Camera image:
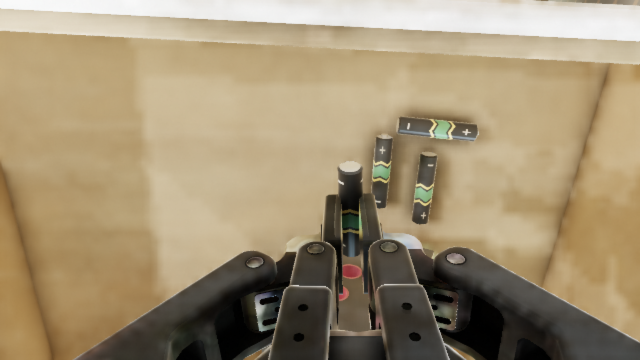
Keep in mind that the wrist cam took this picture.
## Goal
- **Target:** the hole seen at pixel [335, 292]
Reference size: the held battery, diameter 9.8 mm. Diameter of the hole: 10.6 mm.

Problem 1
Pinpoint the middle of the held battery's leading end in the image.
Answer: [351, 252]
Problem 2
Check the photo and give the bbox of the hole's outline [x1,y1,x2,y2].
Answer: [324, 285, 346, 299]
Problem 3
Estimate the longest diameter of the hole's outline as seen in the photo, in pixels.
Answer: 22 px
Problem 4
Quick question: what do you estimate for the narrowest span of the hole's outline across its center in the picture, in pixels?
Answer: 14 px
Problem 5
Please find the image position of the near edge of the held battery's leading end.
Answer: [351, 259]
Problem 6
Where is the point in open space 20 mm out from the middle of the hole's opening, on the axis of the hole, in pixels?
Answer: [338, 256]
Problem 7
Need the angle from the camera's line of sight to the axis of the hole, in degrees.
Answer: 53 degrees
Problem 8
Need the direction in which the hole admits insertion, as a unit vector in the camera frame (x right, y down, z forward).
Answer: [-0.04, 0.92, 0.38]
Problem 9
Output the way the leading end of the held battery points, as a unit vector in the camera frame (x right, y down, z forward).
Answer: [0.05, 0.84, 0.54]
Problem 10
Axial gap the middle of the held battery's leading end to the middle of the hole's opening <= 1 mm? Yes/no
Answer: No
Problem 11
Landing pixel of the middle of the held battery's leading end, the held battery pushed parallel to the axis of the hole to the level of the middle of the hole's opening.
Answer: [347, 301]
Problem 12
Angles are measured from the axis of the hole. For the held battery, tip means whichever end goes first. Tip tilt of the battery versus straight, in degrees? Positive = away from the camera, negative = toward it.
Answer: +11°
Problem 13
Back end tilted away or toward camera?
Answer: toward
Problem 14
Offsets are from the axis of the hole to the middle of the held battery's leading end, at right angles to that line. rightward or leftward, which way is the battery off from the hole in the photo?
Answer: rightward
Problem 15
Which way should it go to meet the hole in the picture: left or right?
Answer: Left
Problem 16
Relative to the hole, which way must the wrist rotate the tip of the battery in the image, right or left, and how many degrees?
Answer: Left, 4 degrees
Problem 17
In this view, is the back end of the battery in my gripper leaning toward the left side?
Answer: Yes
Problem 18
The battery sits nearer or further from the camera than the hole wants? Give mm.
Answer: Nearer, 5.5 mm.
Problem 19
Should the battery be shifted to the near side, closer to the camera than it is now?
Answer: No
